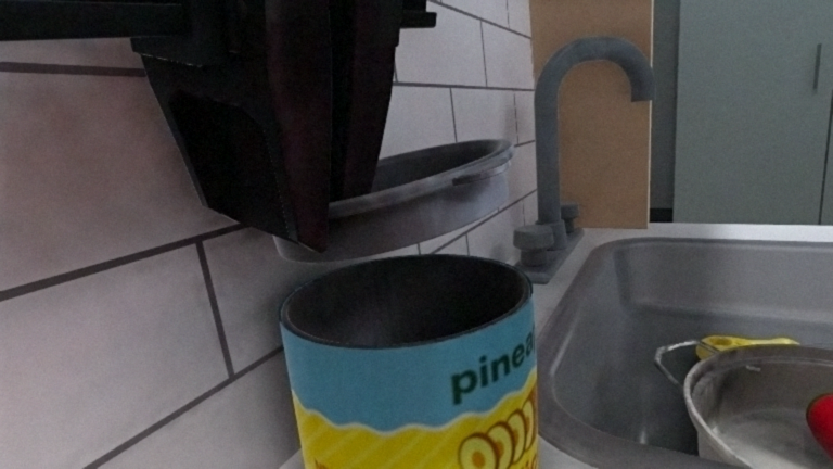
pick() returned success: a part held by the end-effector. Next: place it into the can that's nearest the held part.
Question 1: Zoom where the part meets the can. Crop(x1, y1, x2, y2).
crop(220, 79, 610, 469)
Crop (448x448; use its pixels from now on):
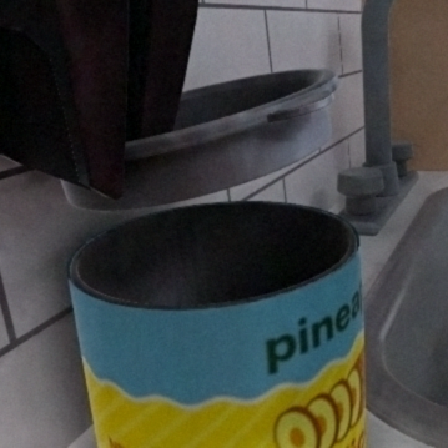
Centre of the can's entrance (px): (213, 241)
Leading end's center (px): (199, 158)
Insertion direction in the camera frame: [0.10, 0.97, 0.23]
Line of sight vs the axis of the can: 70 degrees
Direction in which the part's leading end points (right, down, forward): [0.24, 0.93, 0.27]
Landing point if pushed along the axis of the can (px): (208, 237)
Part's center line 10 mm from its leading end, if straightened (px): (194, 113)
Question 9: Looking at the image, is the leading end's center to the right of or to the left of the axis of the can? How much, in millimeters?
1.0 mm left
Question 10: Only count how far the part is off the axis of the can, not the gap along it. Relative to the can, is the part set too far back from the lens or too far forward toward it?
Too far back from the lens, 3.0 mm.
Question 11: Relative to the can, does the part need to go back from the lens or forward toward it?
Forward toward the lens, 3.0 mm.
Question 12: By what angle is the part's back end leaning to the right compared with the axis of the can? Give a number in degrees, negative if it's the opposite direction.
-8
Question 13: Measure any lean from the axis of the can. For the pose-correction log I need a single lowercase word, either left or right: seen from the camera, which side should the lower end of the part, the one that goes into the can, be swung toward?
left
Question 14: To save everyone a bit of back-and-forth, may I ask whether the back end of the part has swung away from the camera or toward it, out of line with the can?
Toward
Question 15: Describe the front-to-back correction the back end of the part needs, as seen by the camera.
Leaning away from the camera
